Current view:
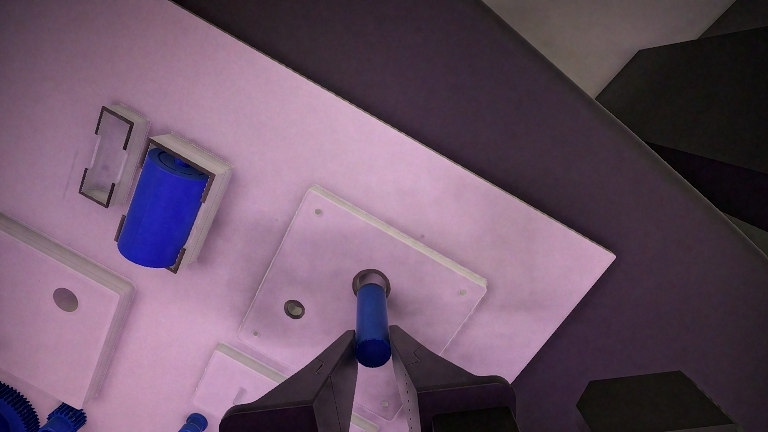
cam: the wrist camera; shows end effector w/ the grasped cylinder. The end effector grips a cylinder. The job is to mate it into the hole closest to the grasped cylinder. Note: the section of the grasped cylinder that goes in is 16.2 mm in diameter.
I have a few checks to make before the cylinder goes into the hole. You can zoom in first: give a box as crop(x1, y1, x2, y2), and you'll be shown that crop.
crop(300, 220, 440, 360)
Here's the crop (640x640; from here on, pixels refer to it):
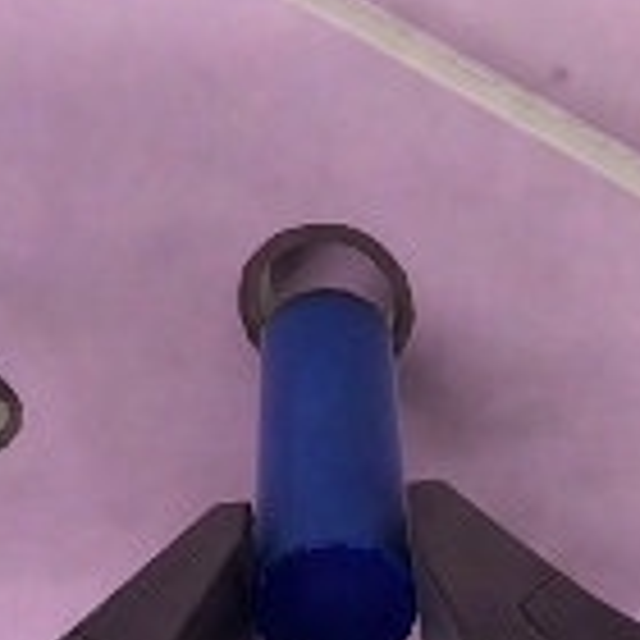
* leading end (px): (326, 344)
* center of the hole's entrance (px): (325, 304)
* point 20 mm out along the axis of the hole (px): (297, 386)
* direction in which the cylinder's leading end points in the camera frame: [-0.05, -0.34, 0.94]
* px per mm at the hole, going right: 8.2
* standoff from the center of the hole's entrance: 3.1 mm
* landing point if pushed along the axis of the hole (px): (330, 332)
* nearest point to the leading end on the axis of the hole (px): (321, 316)
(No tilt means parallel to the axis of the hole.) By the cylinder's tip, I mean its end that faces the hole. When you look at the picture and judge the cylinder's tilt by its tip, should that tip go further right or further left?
The tip should go further right.
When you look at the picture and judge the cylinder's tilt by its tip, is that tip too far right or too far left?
The tip is too far left.
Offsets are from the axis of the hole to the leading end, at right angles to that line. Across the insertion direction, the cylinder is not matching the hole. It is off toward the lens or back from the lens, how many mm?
Back from the lens, 3.5 mm.
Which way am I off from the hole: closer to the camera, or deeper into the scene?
Deeper into the scene.
